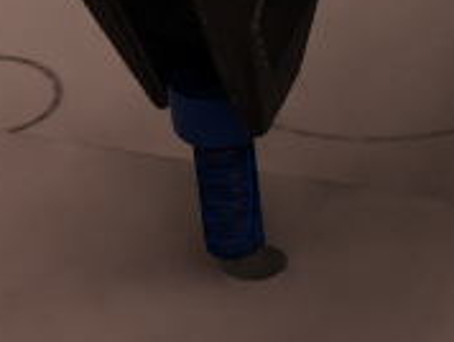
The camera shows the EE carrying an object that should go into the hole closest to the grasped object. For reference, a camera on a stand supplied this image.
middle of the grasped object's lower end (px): [234, 241]
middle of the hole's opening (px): [253, 261]
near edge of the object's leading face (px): [236, 260]
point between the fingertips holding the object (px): [225, 86]
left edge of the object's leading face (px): [204, 244]
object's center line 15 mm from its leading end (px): [223, 153]
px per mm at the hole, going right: 7.3
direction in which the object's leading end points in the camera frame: [0.11, 0.80, 0.59]
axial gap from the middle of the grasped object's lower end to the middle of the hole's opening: 4 mm
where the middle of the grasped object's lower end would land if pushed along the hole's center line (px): [236, 263]
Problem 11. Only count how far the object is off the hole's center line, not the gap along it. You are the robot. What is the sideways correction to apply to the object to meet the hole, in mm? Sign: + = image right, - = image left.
+2 mm
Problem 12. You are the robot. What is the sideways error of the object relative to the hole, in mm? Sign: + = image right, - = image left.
-2 mm
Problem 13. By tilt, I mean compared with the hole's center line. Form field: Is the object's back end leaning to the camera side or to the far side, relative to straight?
The back end leans 4° to the camera side.
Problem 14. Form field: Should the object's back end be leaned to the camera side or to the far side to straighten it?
The back end should be leaned 4° to the far side.
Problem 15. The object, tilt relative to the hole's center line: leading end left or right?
right
